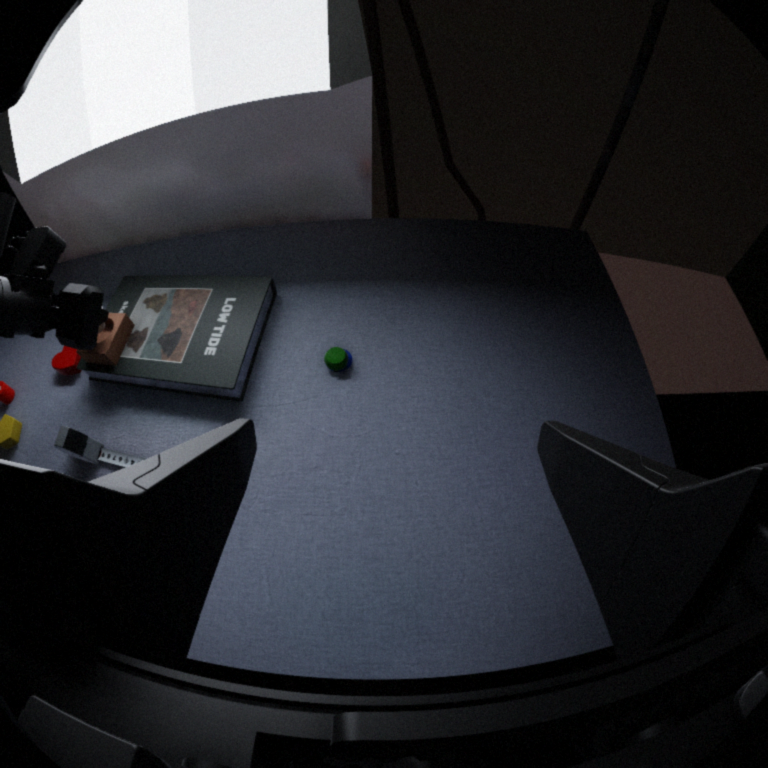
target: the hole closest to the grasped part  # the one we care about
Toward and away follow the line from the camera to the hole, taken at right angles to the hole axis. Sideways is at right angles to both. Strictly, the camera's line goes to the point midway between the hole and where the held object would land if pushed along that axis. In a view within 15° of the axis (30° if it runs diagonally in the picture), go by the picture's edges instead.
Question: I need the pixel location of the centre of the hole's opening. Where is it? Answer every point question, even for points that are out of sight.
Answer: (101, 330)
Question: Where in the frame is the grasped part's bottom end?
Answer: (99, 327)
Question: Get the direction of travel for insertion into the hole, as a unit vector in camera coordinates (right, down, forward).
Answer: [-0.02, 0.47, 0.88]
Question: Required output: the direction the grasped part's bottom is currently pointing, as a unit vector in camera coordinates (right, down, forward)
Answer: [-0.01, 0.50, 0.86]
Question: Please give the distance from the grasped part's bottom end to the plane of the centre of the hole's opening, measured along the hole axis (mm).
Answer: 4.8
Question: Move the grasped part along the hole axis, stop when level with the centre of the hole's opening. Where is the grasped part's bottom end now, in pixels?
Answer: (100, 330)
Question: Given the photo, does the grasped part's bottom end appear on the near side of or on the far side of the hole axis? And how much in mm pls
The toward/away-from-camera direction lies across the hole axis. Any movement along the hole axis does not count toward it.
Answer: Unclear from this view: probably between 4.0 mm to the near side and 6.0 mm to the far side. A closer look or another angle would help.
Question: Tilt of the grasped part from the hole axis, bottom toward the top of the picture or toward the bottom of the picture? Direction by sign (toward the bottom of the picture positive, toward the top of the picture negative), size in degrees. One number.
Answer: 2
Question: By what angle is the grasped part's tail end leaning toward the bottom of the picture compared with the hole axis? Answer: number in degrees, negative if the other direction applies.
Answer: -2
